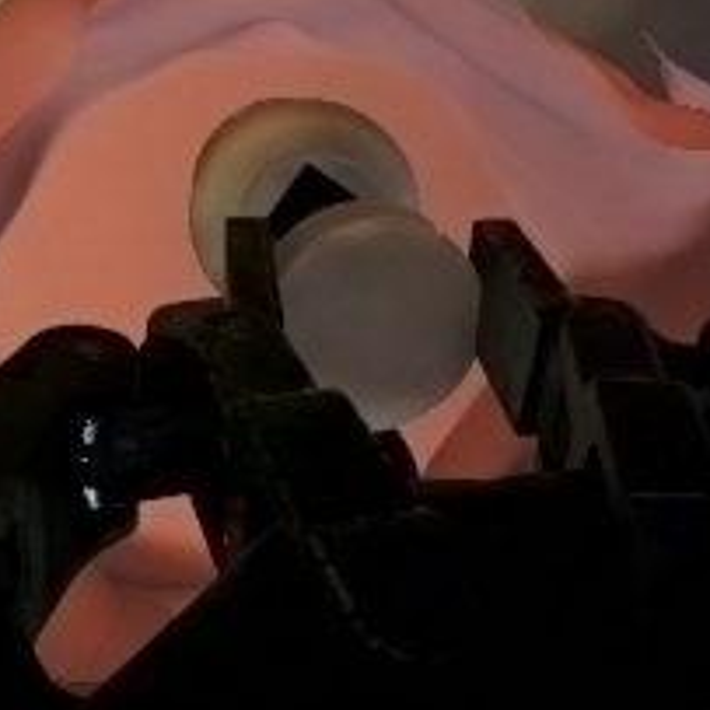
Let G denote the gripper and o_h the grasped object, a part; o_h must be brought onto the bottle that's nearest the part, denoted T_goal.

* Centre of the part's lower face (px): [359, 305]
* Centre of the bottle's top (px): [318, 230]
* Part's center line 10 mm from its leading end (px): [373, 326]
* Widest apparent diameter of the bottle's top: 146 px
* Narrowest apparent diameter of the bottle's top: 141 px
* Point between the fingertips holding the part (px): [365, 270]
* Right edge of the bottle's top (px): [390, 229]
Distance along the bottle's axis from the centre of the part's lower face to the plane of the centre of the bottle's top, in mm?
Unclear from nearly end-on: roughly 31 to 52 mm. A side view would settle it.
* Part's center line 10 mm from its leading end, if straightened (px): [369, 317]
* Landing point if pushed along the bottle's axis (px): [334, 271]
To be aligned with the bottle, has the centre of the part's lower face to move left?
Yes
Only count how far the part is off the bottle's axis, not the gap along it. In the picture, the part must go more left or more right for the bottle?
More left
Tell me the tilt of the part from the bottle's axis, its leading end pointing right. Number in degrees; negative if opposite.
-5
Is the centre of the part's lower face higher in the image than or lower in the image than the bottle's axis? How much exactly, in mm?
Lower, 9 mm
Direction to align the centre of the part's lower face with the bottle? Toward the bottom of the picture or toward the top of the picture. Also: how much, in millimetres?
Up, 9 mm
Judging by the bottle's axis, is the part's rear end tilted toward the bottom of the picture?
Yes
